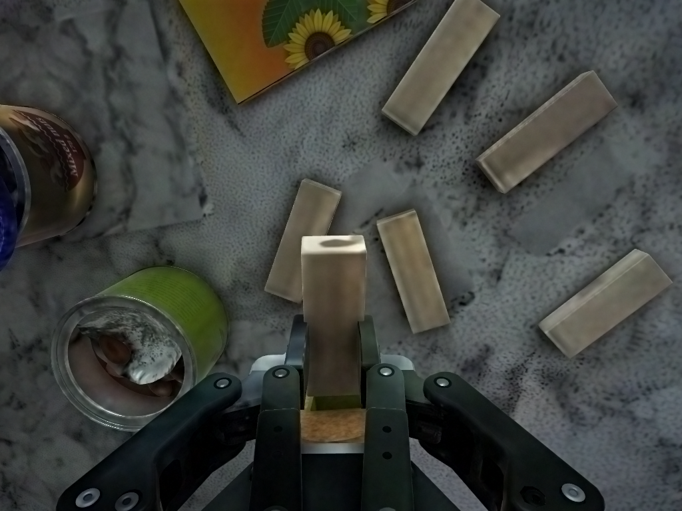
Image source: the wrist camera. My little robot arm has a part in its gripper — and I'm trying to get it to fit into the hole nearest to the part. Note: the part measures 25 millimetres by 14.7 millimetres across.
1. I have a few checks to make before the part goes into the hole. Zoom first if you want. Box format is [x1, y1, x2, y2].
[210, 230, 480, 500]
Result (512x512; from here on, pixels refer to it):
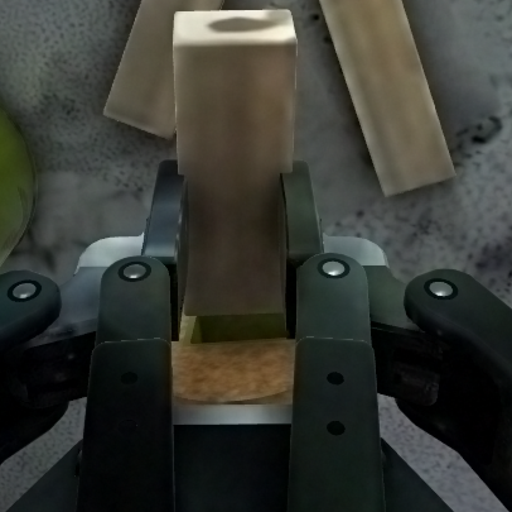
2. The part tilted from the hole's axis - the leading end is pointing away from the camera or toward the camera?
away
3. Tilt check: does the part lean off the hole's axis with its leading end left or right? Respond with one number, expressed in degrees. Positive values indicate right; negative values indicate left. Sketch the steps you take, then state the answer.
Leading end at (234, 293)
50 mm back along its center line: (234, 127)
If it were straight, that would be at (208, 102)
The difference has a component of 21.7 px right
At about 4.39 px/mm, that's 21.7 / 4.39 = 4.9 mm
Its rear end leans asin(4.9 / 50) = 6° that way, so its leading end points left
=> -6
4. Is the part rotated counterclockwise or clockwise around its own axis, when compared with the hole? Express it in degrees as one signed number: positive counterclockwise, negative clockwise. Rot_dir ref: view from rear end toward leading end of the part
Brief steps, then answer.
Across its leading end, its midline runs from (184, 295) to (284, 291)
Matched to the hole, that would run from (184, 291) to (284, 295)
So it's rolled about 6° counterclockwise
=> 6
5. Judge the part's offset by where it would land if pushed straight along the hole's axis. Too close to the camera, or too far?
Too close.
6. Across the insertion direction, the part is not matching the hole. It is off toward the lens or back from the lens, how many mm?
Toward the lens, 10.1 mm.
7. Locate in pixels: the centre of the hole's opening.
(241, 323)
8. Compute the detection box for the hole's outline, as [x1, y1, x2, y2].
[189, 304, 290, 344]
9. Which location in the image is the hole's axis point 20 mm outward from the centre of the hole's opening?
(232, 255)
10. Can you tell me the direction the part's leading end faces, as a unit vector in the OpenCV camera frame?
[-0.01, 0.87, 0.49]
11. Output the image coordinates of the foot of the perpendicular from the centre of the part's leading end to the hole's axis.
(234, 273)
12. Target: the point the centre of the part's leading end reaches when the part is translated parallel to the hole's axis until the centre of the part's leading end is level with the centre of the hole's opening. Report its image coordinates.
(241, 345)
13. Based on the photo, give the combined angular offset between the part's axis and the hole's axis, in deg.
17°
